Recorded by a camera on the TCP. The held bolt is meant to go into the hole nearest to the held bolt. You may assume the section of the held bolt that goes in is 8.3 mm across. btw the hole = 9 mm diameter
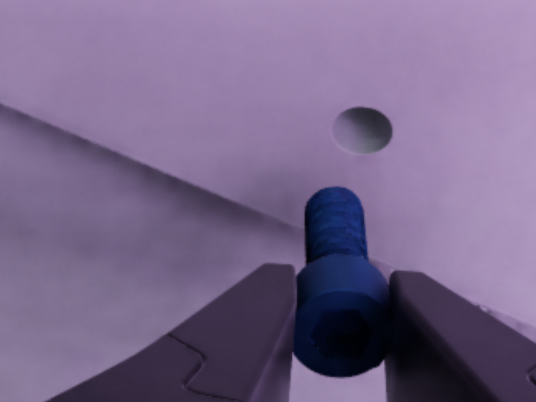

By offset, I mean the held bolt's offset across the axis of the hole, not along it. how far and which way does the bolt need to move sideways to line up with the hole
3 mm right
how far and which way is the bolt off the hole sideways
3 mm left
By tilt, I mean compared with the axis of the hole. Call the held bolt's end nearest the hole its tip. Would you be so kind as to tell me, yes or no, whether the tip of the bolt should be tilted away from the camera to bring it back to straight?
No
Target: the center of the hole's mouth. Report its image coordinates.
(361,131)
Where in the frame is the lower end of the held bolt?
(334,212)
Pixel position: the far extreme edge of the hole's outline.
(360,154)
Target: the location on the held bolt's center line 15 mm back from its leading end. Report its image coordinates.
(338,273)
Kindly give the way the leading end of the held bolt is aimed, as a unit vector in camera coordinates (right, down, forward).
[-0.04, -0.38, 0.92]
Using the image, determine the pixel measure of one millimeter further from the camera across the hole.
5.2
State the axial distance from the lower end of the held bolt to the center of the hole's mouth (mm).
18
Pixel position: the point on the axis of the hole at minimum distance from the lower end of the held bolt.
(357,211)
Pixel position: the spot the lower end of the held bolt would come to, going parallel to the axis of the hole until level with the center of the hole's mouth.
(340,132)
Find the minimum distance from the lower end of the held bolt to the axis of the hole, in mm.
3
